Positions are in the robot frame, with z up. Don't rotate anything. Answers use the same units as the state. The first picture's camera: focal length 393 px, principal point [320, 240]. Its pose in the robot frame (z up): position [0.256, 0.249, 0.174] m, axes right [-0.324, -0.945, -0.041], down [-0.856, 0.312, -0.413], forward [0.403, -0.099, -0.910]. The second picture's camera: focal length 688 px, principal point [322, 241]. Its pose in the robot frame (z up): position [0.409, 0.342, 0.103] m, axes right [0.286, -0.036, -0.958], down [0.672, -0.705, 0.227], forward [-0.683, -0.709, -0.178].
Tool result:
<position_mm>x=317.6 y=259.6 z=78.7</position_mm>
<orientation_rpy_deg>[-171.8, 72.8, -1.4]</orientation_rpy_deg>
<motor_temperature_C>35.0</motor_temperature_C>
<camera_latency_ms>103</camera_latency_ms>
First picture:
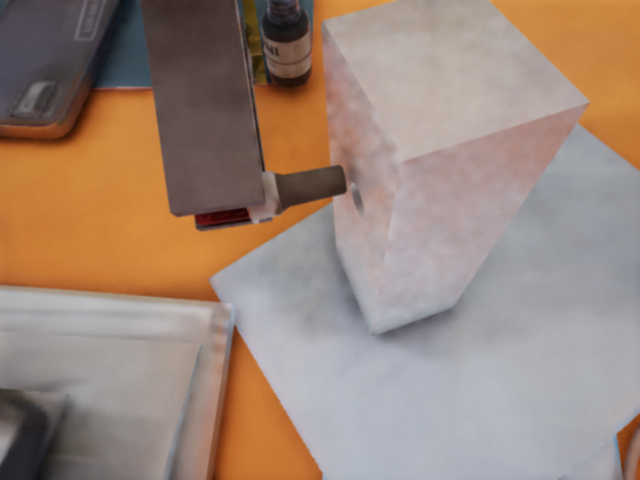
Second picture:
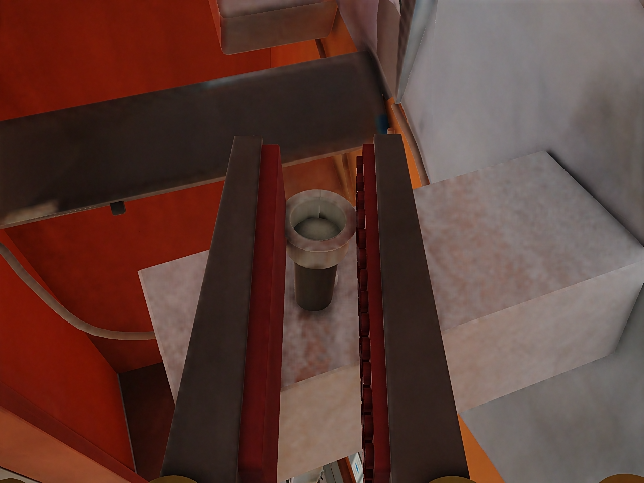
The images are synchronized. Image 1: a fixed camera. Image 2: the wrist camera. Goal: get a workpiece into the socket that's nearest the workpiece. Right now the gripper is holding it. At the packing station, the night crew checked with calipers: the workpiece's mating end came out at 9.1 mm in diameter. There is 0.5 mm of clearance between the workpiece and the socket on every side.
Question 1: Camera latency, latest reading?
103 ms
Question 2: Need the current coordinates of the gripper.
x=317.6 y=259.6 z=78.7
